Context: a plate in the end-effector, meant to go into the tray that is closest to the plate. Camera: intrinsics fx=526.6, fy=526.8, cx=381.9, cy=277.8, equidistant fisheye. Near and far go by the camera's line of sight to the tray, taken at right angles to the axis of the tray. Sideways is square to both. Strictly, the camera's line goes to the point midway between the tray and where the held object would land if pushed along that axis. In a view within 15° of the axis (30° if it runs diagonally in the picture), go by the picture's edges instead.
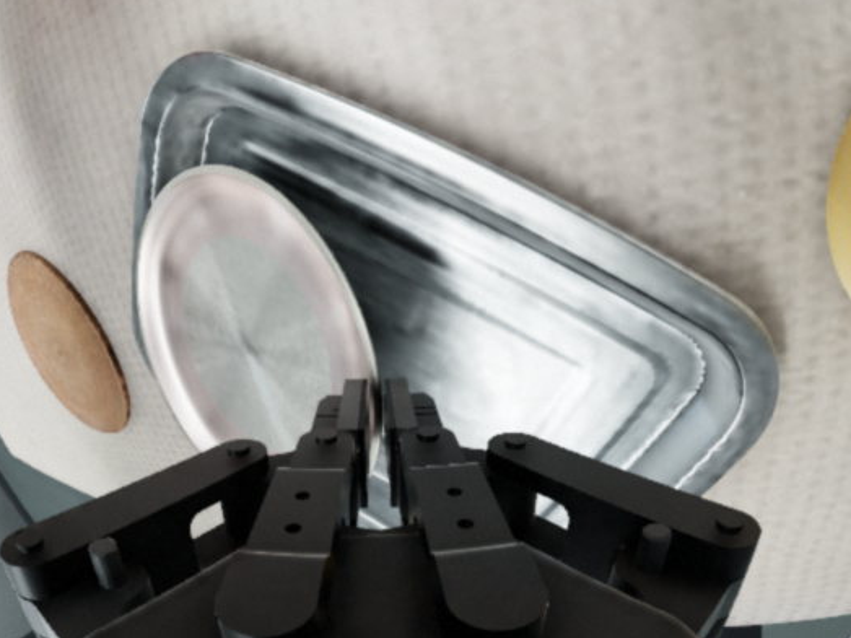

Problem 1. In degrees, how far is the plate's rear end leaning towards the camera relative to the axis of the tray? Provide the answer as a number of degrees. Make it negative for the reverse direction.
0
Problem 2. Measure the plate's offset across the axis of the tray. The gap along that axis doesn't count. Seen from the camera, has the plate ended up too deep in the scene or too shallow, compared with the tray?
Too deep
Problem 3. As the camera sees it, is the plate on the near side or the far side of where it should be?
the far side
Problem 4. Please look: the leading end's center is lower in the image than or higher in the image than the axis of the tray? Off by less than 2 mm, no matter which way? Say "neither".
Higher
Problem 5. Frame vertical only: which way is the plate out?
Toward the top
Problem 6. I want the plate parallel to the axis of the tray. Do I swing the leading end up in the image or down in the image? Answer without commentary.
Up
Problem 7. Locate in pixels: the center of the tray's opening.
(370, 381)
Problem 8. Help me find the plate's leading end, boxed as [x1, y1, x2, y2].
[172, 209, 355, 472]
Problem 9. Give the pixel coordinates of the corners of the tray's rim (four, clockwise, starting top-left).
(167, 67), (778, 374), (531, 603), (146, 367)
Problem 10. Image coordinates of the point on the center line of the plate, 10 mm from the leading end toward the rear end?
(228, 356)
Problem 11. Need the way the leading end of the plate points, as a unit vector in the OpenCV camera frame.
[0.58, -0.23, 0.78]
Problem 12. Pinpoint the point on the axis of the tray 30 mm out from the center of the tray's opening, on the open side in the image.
(331, 429)
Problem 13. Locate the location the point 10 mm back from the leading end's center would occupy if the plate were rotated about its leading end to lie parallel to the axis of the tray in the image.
(232, 361)
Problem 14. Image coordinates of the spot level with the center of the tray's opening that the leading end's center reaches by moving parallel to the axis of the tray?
(268, 331)
